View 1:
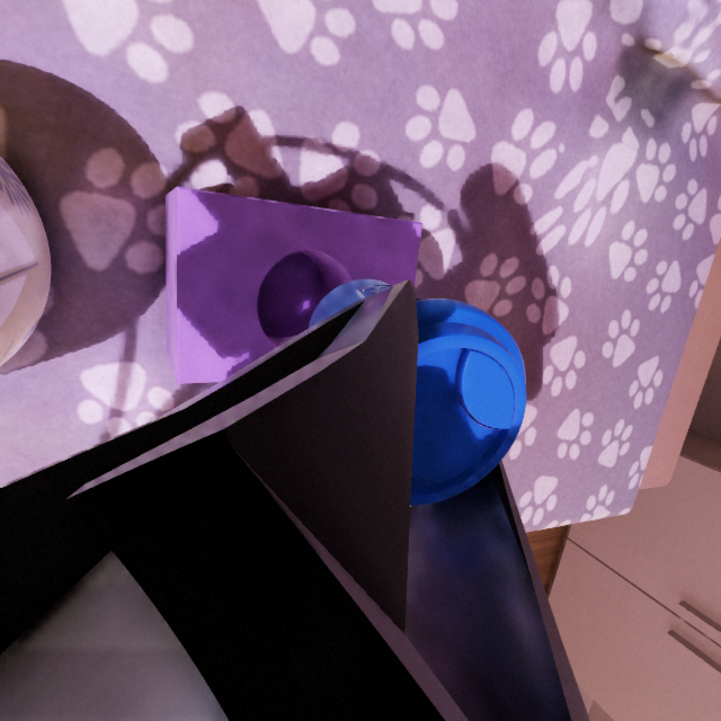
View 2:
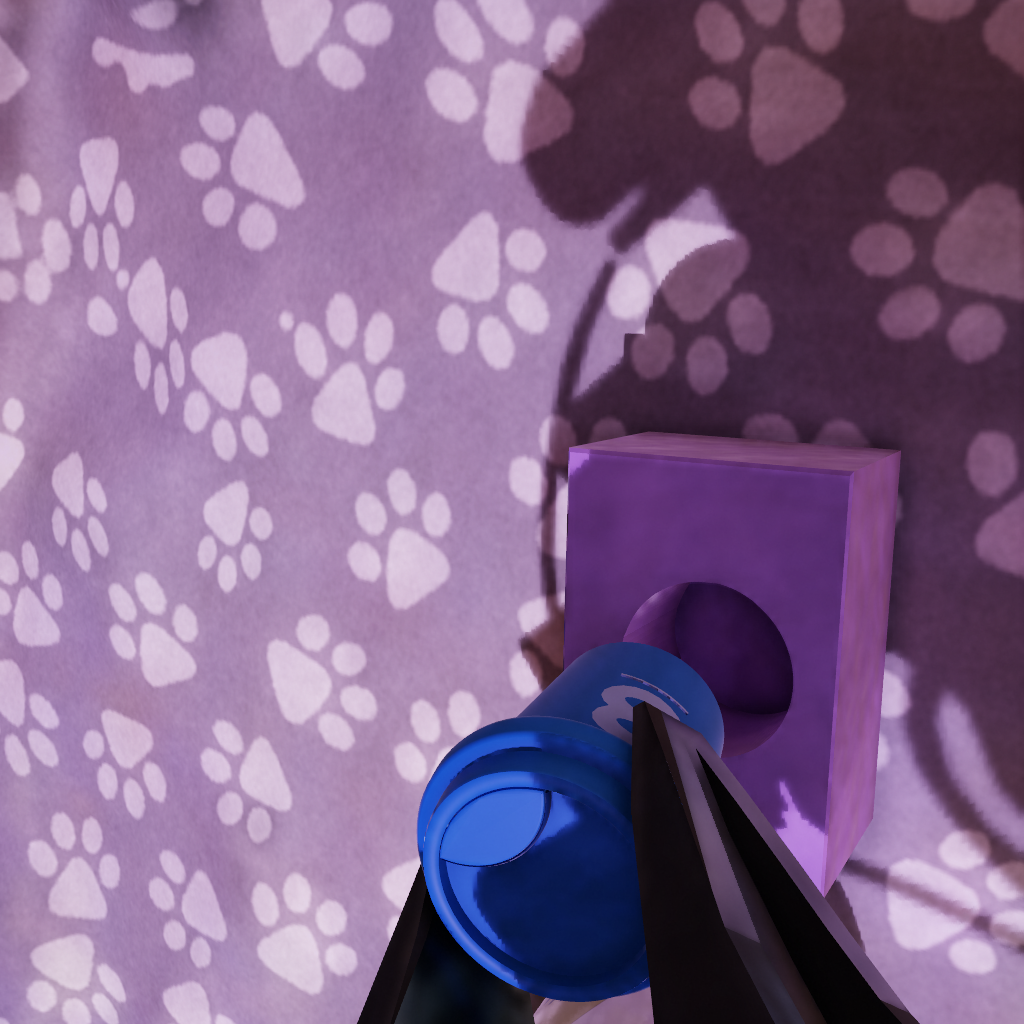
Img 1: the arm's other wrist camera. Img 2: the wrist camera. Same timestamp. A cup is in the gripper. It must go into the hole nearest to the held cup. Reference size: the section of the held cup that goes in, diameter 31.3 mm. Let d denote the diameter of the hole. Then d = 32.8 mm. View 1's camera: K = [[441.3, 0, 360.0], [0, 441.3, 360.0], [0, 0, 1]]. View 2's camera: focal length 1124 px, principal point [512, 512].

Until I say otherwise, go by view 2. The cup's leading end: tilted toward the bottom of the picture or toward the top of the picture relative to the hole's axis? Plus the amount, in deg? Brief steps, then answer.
Leading end at [639, 718]
30 mm back along its center line: [580, 823]
If it were straight, that would be at [547, 785]
The difference has a component of 32.6 px toward the bottom of the picture
At about 7.14 px/mm, that's 32.6 / 7.14 = 4.6 mm
Its tail end leans asin(4.6 / 30) = 9° that way, so its leading end points toward the top of the picture
Final answer: 9° up
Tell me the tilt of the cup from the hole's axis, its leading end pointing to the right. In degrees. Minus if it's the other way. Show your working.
Leading end at [639, 718]
30 mm back along its center line: [580, 823]
If it were straight, that would be at [547, 785]
The difference has a component of 31.4 px to the right
At about 6.89 px/mm, that's 31.4 / 6.89 = 4.6 mm
Its tail end leans asin(4.6 / 30) = 9° that way, so its leading end points to the left
Final answer: -9
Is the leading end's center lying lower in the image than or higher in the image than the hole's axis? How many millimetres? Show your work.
Leading end at [639, 718], hole at [703, 669]
Gap along the axis ≈ 32.5 mm
Pushed straight in, it lands at [712, 664]
Its miss has a component of 6.5 px toward the top of the picture
Scale that way ≈ 5.34 px/mm
Offset = 6.5 / 5.34 = 1.2 mm
Final answer: 1.2 mm higher
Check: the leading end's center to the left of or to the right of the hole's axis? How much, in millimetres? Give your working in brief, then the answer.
Leading end at [639, 718], hole at [703, 669]
Gap along the axis ≈ 32.5 mm
Pushed straight in, it lands at [712, 664]
Its miss has a component of 8.7 px to the right
Scale that way ≈ 5.33 px/mm
Offset = 8.7 / 5.33 = 1.6 mm
Final answer: 1.6 mm right
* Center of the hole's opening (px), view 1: [309, 304]
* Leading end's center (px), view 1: [360, 331]
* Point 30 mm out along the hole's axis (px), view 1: [351, 322]
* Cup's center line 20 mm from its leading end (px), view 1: [387, 364]
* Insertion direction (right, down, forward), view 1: [-0.45, -0.26, 0.85]
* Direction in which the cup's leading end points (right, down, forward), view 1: [-0.29, -0.41, 0.87]
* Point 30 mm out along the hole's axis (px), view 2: [635, 719]
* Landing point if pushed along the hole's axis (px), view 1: [313, 310]
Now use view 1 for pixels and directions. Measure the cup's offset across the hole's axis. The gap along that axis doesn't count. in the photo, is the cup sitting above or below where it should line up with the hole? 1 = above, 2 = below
2
